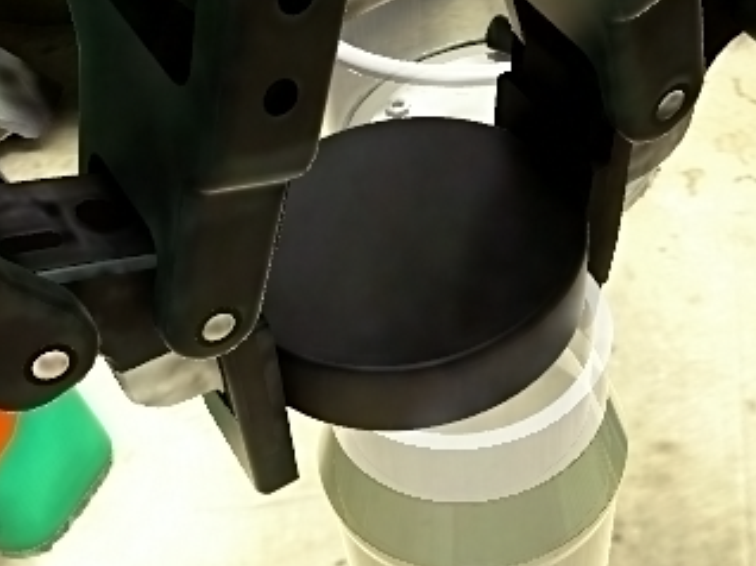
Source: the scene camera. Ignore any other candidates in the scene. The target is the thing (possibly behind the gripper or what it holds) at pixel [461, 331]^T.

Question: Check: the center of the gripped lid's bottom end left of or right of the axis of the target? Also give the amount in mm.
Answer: 7 mm left

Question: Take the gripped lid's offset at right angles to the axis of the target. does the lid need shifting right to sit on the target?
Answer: yes

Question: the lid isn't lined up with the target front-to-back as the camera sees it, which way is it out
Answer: back, away from the camera

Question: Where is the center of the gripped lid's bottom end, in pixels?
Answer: (405, 294)

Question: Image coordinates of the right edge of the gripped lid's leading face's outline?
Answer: (583, 270)

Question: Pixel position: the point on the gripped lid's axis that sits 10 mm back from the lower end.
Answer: (397, 239)

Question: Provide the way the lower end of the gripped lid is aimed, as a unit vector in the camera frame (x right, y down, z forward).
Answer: [0.16, 0.54, 0.83]

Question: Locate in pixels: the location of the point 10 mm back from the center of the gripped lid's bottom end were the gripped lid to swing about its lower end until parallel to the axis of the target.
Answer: (397, 239)

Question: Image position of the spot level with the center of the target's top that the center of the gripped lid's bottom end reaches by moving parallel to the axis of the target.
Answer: (405, 296)
